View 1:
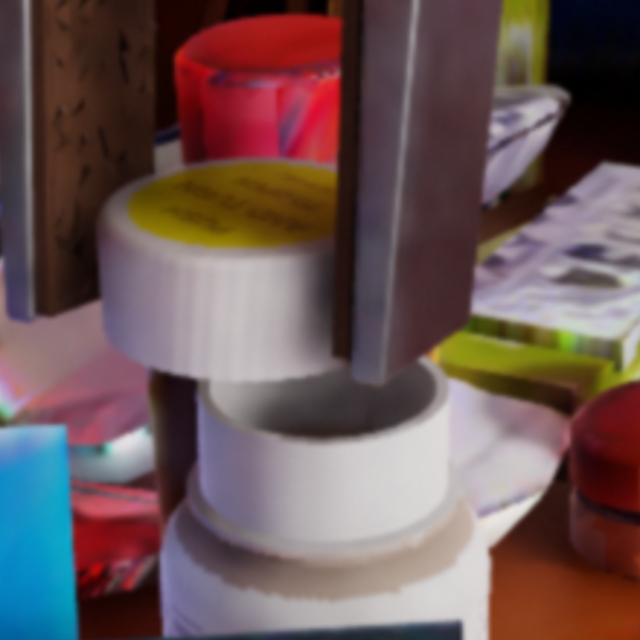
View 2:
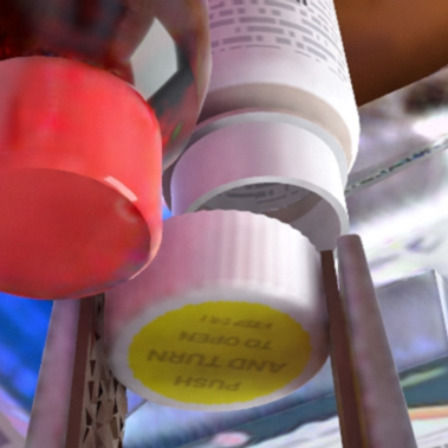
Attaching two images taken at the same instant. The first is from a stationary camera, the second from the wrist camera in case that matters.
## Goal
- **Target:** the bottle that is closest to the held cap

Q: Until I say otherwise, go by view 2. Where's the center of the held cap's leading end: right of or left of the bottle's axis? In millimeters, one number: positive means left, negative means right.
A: 8.8
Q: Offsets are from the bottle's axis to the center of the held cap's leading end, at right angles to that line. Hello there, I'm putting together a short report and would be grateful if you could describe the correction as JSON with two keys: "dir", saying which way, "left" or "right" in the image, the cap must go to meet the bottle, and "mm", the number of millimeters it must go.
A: {"dir": "right", "mm": 8.8}
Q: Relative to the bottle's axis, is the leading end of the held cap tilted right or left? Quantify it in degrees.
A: 1 deg right
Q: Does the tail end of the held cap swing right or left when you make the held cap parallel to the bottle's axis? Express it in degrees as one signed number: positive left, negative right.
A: -1
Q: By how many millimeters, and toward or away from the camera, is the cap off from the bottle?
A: 1.4 mm away from the camera.
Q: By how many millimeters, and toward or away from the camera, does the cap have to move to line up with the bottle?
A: 1.4 mm toward the camera.
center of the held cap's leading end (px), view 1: (254, 317)
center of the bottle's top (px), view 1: (322, 385)
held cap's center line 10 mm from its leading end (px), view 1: (251, 241)
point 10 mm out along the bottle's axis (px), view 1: (322, 311)
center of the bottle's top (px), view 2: (261, 238)
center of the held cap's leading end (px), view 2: (215, 283)
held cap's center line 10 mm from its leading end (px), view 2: (218, 331)
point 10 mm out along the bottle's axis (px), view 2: (267, 283)
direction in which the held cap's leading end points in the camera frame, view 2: [-0.07, -0.79, 0.62]
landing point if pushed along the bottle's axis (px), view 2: (212, 248)
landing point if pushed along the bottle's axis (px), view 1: (255, 375)
